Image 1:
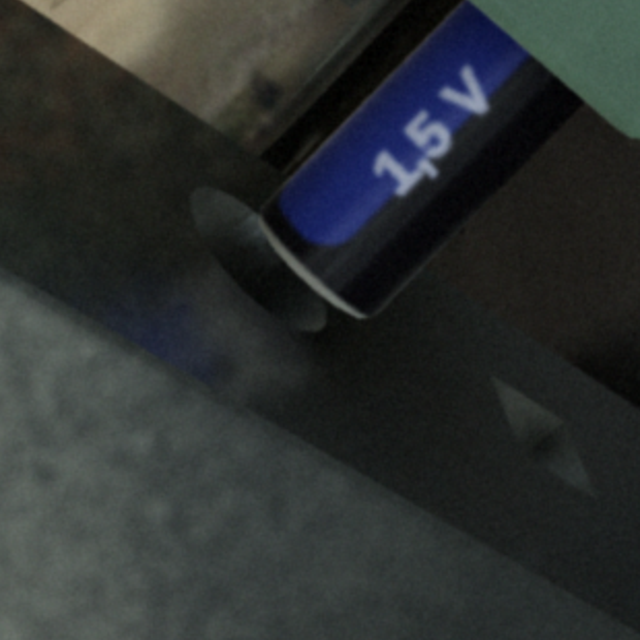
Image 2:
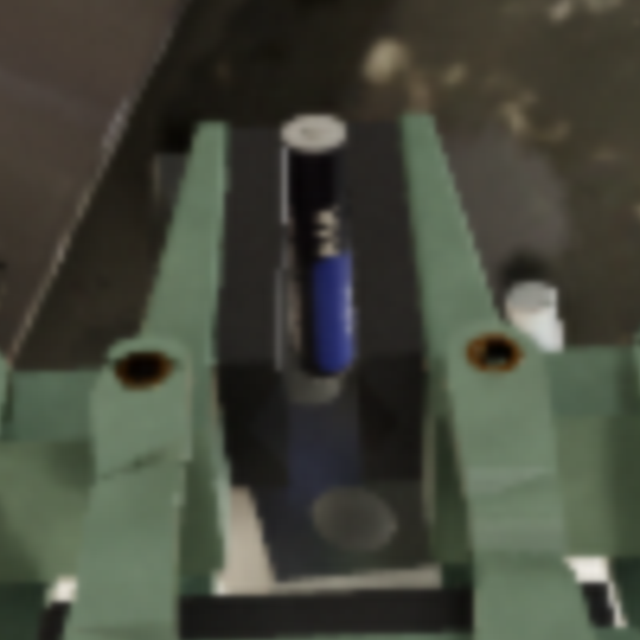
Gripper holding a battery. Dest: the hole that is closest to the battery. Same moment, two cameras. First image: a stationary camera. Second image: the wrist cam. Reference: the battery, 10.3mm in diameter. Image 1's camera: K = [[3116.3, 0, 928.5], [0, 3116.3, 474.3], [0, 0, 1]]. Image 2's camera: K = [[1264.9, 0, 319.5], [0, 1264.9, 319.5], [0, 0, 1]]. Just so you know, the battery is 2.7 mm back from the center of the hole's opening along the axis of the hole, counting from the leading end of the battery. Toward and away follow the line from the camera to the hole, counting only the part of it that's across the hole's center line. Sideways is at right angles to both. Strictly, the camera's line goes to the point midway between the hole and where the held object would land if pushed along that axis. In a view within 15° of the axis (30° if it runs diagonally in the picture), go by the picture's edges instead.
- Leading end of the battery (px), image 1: (308, 271)
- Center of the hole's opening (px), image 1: (259, 259)
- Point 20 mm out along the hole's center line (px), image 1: (475, 68)
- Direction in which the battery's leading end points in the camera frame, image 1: [-0.71, 0.70, 0.06]
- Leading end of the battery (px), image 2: (324, 361)
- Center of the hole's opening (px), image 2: (304, 378)
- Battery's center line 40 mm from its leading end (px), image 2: (315, 151)
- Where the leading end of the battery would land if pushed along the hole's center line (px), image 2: (321, 373)
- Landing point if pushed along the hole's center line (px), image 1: (279, 297)

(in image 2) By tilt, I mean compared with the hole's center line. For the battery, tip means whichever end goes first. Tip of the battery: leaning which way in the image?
Right

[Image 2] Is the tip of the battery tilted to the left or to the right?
The tip is tilted to the right.

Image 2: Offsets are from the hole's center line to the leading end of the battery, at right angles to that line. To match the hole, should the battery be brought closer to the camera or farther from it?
Closer

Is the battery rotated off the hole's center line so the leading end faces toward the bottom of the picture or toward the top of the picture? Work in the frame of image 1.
Down

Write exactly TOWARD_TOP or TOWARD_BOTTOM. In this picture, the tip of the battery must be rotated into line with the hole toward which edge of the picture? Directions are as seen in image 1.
TOWARD_TOP
